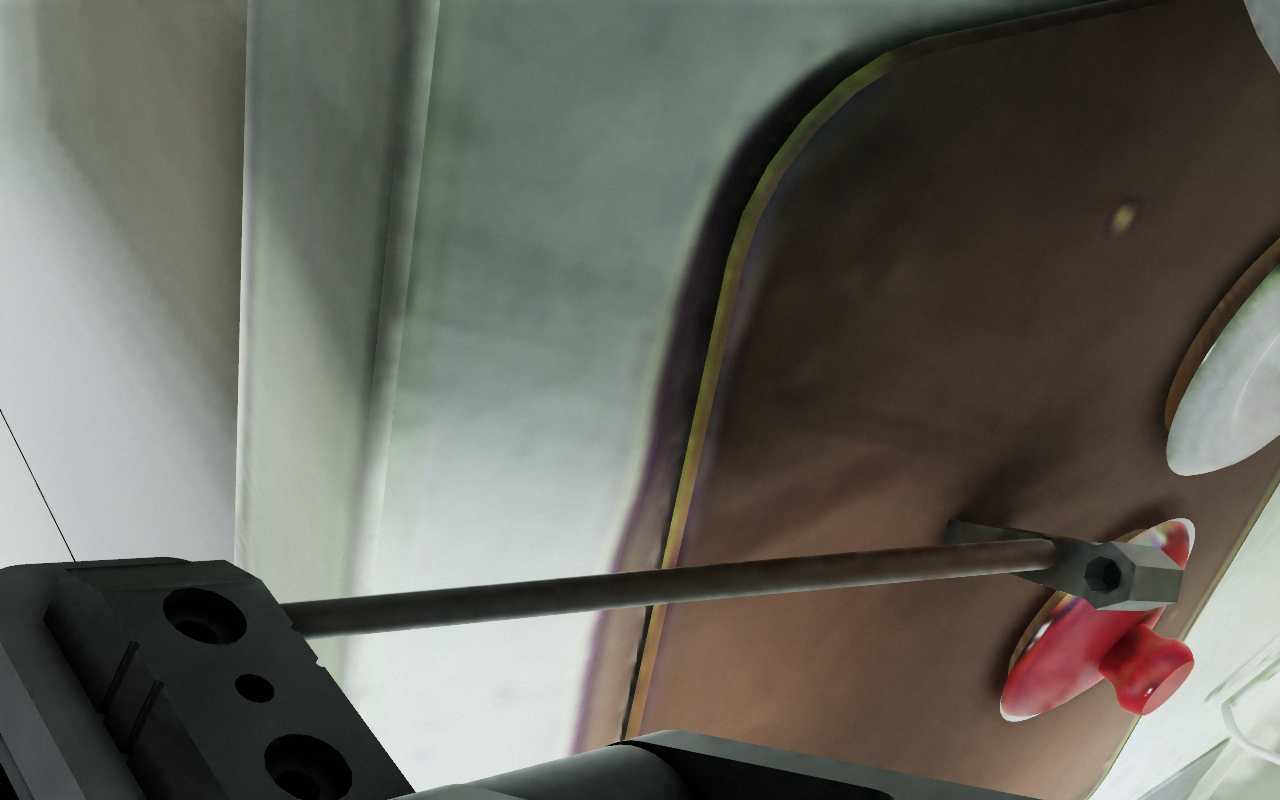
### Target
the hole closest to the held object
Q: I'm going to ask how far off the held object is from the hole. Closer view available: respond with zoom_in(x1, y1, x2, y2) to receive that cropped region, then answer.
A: zoom_in(960, 460, 1170, 670)
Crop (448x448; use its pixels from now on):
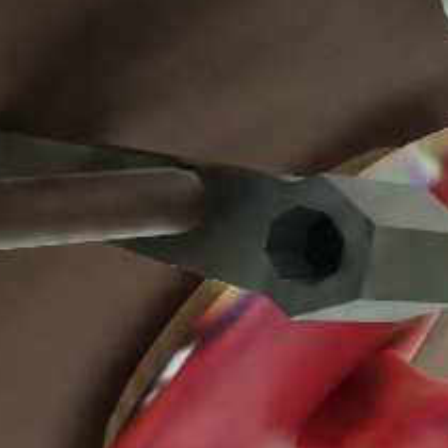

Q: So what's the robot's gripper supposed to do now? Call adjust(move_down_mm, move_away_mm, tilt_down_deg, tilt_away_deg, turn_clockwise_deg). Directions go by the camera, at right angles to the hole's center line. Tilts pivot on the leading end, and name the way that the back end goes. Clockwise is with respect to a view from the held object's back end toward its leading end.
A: adjust(3.5, -11.7, -4, 1, 0)
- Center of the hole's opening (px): [304, 246]
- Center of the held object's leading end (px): [185, 198]
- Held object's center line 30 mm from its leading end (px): [58, 210]
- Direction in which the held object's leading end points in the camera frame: [0.63, 0.05, 0.78]
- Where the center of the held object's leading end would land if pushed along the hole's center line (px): [190, 199]
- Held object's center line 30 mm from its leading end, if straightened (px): [54, 185]
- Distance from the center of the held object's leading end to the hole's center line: 12.2 mm
